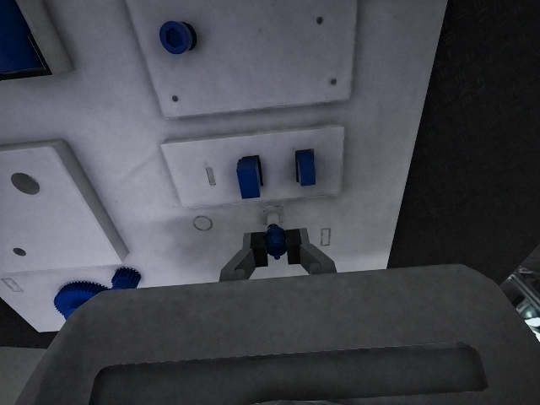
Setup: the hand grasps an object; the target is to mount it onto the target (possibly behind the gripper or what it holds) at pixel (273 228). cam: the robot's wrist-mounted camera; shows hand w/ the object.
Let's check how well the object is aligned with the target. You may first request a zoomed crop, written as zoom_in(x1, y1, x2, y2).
zoom_in(230, 180, 330, 280)
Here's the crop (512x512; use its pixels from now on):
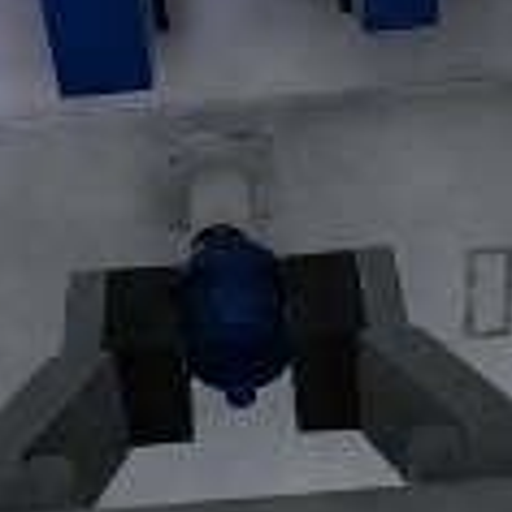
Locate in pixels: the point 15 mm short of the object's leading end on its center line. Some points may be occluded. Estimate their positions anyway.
(238, 358)
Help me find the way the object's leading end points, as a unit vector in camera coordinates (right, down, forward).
[-0.02, -0.58, 0.81]
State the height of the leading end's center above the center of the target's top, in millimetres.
11.5
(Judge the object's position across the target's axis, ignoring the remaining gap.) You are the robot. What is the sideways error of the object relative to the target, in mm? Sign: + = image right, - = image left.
+1.7 mm
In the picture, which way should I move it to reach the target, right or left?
left
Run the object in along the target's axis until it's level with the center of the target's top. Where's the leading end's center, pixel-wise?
(231, 225)
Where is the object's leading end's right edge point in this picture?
(287, 276)
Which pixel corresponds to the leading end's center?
(233, 278)
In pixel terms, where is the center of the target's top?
(220, 249)
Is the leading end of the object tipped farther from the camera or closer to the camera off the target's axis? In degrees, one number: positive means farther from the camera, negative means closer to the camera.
-1
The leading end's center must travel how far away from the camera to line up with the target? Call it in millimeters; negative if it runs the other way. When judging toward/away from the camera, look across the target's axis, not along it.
4.4
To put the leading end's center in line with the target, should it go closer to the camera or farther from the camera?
Farther
